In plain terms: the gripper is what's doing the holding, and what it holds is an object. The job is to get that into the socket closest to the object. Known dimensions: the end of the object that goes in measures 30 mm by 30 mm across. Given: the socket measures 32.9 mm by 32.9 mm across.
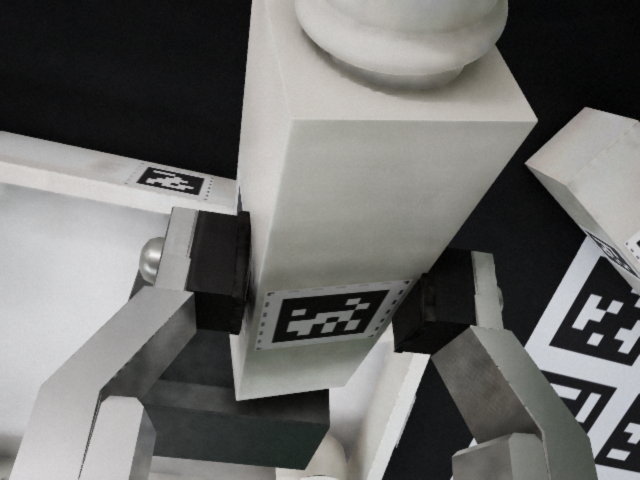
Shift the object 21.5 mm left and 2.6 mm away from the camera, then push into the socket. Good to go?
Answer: No. Tilt the object's rear end 12.4° away from the camera, pivoting on its leading end. Turn it 13.0° clockwise, as seen from its rear end. Then make that move, and guide it straight in.

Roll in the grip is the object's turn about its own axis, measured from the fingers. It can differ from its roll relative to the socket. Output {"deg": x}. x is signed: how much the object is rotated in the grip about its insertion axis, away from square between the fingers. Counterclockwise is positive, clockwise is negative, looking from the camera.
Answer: {"deg": 13.1}

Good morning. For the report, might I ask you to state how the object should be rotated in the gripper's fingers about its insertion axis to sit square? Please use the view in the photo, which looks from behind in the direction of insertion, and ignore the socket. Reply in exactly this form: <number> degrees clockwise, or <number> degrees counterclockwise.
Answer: 13.1 degrees clockwise

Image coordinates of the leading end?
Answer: (283, 341)

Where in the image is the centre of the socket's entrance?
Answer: (208, 334)

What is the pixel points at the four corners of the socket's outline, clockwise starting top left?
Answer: (163, 283), (267, 300), (259, 391), (137, 376)

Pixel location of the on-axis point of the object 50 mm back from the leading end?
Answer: (316, 247)

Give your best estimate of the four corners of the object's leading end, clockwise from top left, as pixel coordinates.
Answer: (225, 298), (324, 290), (345, 386), (235, 401)

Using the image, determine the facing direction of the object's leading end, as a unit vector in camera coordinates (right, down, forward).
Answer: [-0.19, 0.55, 0.82]

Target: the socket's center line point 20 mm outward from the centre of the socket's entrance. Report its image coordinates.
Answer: (216, 292)

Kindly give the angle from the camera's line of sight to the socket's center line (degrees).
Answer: 34.7°

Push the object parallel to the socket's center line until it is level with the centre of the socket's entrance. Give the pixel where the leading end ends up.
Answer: (277, 359)

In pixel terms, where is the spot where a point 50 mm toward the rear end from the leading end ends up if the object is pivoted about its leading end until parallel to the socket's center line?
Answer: (330, 212)
